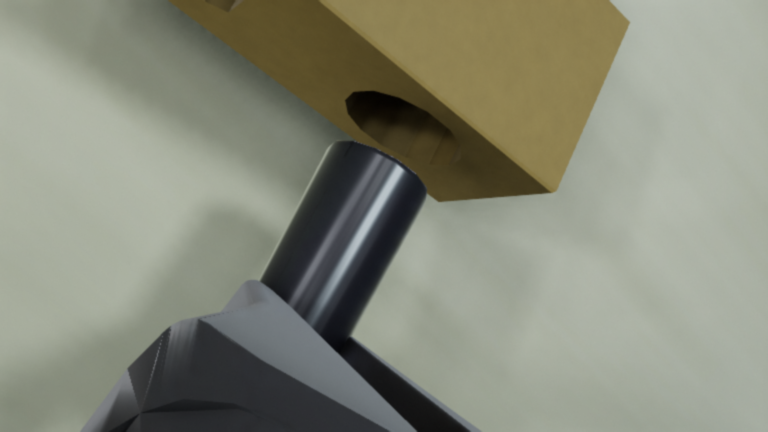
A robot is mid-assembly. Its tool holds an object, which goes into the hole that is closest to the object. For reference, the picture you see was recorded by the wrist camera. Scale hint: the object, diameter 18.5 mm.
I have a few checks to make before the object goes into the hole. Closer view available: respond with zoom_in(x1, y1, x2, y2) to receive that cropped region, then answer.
zoom_in(160, 0, 590, 430)
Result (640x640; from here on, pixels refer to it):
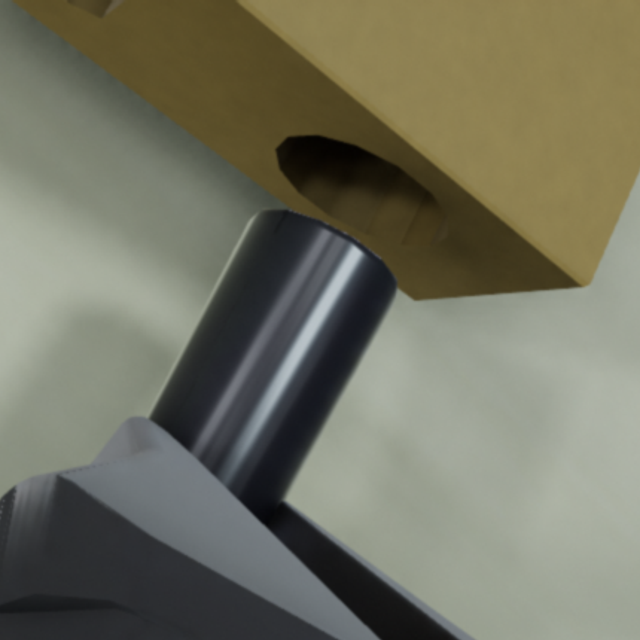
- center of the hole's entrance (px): (361, 193)
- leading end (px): (326, 253)
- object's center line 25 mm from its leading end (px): (219, 451)
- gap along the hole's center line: 11 mm
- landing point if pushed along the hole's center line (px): (367, 173)
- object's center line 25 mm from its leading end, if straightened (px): (222, 452)

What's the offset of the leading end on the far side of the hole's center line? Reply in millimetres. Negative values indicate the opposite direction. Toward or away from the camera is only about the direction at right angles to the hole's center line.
-6

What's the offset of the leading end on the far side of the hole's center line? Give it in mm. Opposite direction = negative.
-6
